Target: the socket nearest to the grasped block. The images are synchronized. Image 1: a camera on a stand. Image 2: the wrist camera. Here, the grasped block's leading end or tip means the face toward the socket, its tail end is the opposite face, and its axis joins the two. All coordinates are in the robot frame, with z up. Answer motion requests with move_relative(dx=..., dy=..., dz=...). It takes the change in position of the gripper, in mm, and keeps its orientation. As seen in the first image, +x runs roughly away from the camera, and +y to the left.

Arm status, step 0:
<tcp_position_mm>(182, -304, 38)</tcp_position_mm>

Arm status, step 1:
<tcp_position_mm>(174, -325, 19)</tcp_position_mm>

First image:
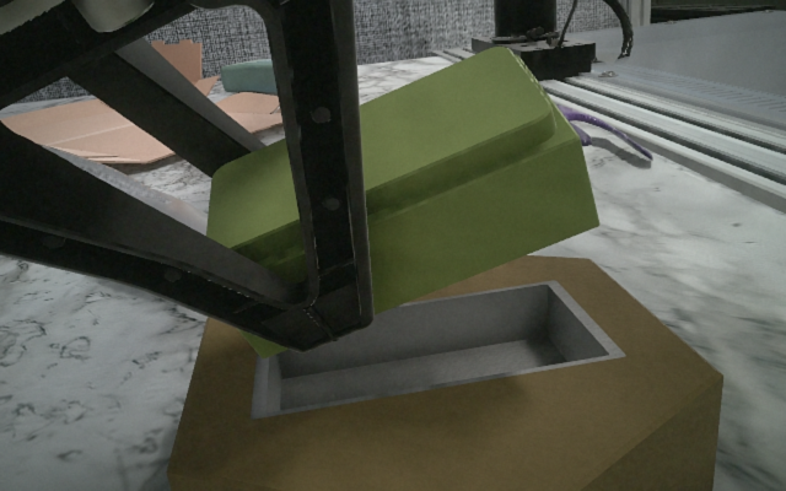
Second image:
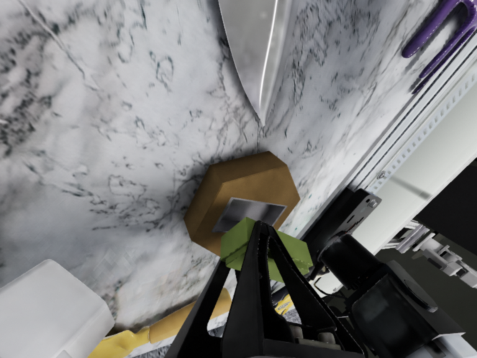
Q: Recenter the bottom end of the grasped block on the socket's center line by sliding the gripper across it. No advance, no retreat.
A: move_relative(dx=2, dy=-1, dz=0)
